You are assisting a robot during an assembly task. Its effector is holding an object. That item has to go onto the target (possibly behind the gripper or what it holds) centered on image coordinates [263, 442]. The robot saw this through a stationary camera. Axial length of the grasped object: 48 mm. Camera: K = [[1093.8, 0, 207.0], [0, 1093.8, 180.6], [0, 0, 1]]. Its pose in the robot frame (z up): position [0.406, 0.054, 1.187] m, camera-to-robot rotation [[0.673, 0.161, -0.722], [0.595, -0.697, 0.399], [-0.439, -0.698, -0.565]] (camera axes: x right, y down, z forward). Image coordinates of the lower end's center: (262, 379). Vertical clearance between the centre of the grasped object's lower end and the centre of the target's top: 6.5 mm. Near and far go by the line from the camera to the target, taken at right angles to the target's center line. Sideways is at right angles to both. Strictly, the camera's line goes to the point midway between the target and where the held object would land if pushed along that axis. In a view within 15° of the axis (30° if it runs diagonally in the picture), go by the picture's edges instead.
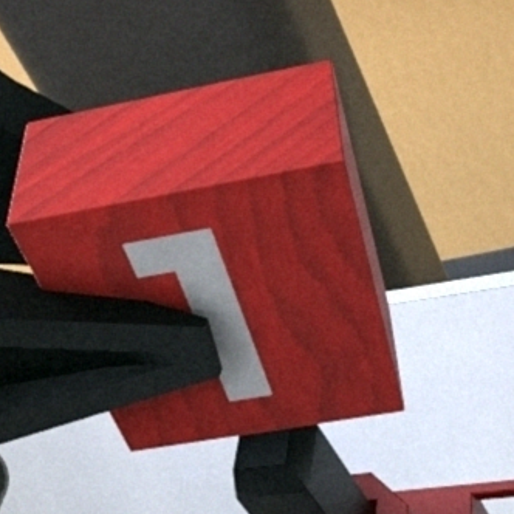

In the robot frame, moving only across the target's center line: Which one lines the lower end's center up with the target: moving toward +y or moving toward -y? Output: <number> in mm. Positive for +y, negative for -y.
-7
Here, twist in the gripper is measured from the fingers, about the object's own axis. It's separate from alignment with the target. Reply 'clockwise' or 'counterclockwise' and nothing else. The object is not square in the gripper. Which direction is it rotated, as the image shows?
counterclockwise
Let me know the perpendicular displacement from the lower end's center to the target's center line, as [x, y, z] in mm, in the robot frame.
[1.7, -6.5, 0.0]
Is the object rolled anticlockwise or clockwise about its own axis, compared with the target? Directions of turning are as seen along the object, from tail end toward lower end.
Anticlockwise
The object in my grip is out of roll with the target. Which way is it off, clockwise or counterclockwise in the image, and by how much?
Counterclockwise, by 15°.
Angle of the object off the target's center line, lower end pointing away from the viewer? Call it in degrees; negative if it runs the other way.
8
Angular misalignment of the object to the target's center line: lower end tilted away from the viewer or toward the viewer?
Away
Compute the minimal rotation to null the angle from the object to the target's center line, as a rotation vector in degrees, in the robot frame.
[5, -10, 0]
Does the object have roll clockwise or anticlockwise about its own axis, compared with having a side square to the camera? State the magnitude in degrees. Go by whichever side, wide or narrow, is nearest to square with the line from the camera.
15° clockwise
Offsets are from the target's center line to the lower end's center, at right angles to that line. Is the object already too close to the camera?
No
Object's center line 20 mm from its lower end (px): (229, 291)
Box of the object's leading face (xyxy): [130, 308, 405, 453]
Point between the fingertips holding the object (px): (229, 278)
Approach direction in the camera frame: [0.44, 0.70, 0.57]
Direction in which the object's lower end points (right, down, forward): [0.26, 0.72, 0.65]
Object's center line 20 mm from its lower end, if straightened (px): (203, 292)
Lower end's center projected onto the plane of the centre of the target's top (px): (280, 404)
